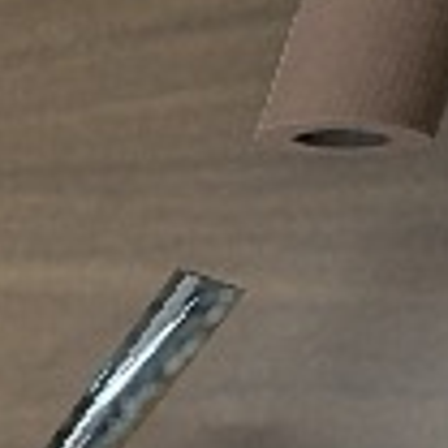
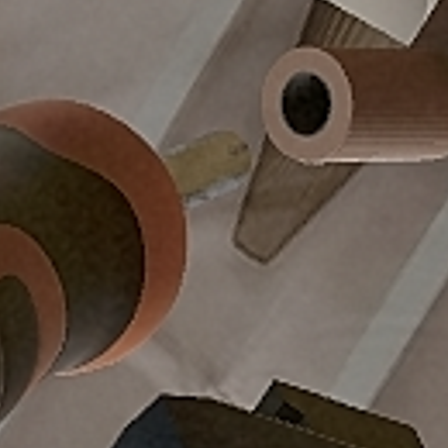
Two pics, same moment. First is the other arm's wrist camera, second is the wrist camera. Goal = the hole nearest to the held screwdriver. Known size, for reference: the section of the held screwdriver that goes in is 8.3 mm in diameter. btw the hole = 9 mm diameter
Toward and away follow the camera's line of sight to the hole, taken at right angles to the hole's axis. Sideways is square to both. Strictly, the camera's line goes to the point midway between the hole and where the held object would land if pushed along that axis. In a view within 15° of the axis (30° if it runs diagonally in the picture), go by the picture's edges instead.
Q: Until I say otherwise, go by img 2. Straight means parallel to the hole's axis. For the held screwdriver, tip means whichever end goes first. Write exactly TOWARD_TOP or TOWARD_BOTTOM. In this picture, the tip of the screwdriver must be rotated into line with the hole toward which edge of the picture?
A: TOWARD_BOTTOM

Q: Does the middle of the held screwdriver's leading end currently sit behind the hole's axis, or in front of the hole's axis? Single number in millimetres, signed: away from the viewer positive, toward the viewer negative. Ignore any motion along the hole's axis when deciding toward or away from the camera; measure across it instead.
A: -2

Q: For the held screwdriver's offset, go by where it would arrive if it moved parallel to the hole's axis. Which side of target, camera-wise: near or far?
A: Near.

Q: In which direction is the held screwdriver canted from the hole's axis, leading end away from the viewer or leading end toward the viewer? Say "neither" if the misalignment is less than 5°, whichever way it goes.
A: Away

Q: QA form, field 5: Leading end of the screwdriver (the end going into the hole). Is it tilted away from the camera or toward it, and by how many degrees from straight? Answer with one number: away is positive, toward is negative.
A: 18°

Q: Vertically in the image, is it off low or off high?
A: Low

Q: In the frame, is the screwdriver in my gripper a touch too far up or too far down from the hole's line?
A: down
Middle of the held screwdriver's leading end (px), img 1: (211, 279)
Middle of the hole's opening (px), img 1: (340, 139)
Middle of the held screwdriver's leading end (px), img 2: (224, 159)
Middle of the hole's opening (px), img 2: (306, 104)
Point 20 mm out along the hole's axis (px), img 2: (217, 104)
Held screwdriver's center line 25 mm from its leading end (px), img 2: (150, 192)
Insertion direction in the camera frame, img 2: [0.70, 0.02, 0.72]
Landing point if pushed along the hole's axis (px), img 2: (319, 156)
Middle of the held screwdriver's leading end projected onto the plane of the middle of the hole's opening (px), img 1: (261, 134)

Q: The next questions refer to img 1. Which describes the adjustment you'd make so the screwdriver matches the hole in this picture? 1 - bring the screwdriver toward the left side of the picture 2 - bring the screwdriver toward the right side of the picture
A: 2
